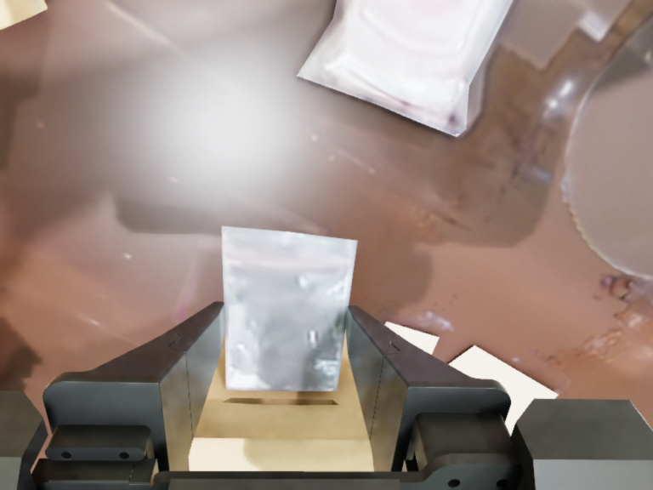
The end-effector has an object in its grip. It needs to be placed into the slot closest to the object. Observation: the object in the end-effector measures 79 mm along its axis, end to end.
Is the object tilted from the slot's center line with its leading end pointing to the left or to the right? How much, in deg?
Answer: right, 1°
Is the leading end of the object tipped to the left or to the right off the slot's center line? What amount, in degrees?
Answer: right, 1°
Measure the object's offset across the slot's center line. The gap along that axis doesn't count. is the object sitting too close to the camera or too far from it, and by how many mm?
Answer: too far from the camera, 3.1 mm
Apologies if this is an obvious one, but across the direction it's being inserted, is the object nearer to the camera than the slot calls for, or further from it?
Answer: further
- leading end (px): (281, 390)
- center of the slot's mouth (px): (280, 401)
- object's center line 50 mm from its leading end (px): (284, 295)
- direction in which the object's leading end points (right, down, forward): [-0.06, 0.87, 0.49]
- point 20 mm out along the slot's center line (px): (282, 366)
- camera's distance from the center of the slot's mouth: 23.4 cm
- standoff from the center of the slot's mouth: 3.6 mm
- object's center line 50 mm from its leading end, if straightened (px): (287, 295)
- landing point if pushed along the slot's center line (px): (281, 396)
